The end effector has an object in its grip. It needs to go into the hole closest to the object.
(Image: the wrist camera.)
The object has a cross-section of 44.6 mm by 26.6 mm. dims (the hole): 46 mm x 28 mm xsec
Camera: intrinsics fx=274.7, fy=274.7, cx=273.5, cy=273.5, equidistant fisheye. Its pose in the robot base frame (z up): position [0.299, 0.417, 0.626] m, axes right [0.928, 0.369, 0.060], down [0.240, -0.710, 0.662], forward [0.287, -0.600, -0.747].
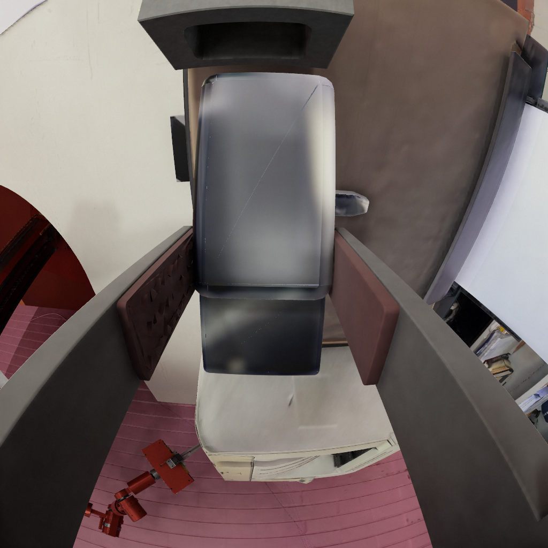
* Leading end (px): (268, 86)
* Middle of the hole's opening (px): (248, 41)
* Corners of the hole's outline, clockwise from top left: (179, 27), (314, 24), (304, 60), (197, 61)
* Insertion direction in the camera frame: [0.02, -0.97, -0.26]
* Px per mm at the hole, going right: 2.6
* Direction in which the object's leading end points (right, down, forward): [0.03, -0.99, -0.16]
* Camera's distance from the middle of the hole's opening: 11.7 cm
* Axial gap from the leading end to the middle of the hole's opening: 20 mm
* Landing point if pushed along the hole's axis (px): (269, 42)
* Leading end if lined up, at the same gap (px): (245, 85)
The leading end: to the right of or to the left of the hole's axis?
Right
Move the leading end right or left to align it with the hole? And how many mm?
Left, 8 mm
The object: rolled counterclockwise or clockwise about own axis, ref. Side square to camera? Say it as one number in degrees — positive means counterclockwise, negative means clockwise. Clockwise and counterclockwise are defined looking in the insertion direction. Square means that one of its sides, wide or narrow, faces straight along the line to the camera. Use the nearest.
1
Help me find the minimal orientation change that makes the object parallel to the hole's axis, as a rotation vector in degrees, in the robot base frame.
[6, 2, 1]
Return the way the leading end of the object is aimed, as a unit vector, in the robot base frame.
[-0.26, 0.80, -0.54]
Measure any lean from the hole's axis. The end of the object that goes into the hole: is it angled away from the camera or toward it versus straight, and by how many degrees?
Away from the camera, 6°
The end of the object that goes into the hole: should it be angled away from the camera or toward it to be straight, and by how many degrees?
Toward the camera, 6°
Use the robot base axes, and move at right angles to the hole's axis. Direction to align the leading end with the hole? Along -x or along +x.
-x
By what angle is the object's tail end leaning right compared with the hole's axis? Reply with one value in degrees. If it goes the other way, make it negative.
-1
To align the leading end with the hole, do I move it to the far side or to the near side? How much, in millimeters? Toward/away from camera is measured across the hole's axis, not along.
0 mm
